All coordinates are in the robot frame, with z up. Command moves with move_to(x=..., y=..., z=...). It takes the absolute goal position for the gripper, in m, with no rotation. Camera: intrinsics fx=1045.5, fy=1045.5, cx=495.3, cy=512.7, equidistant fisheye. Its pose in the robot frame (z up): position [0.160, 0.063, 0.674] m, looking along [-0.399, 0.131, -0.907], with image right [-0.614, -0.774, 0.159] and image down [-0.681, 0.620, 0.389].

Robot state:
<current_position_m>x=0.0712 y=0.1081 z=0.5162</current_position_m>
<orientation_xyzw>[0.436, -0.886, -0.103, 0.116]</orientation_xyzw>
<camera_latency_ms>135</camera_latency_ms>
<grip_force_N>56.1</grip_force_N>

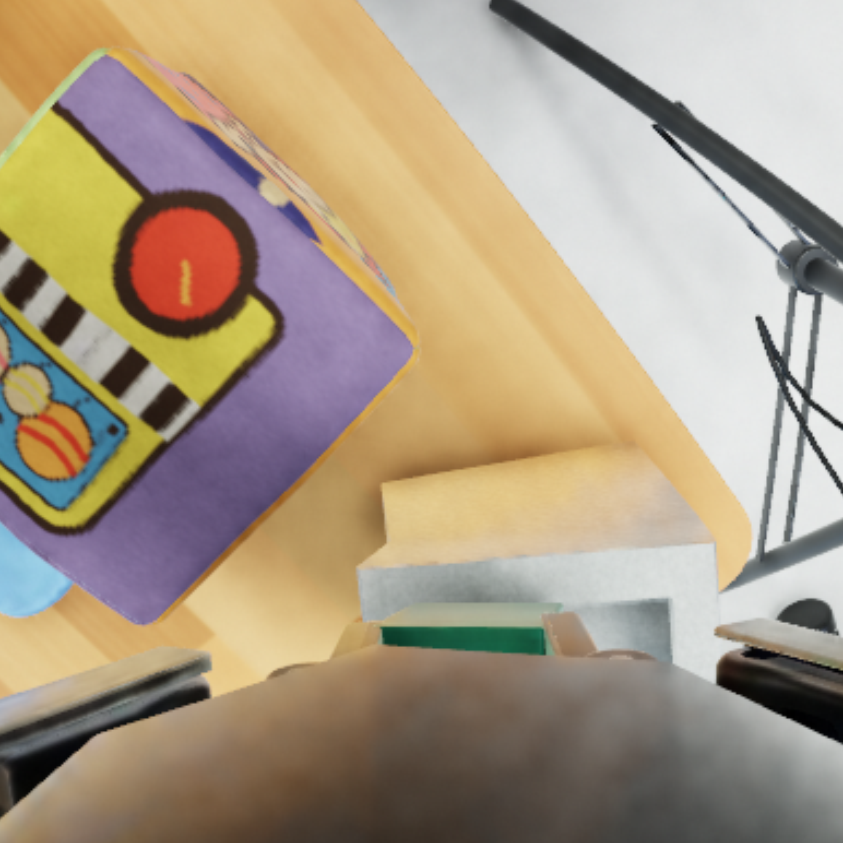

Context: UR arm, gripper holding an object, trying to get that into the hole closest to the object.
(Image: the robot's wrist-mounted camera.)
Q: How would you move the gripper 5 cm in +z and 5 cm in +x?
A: move_to(x=0.1212, y=0.1081, z=0.5662)
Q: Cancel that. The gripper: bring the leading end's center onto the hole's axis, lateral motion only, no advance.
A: move_to(x=0.0579, y=0.0922, z=0.5219)
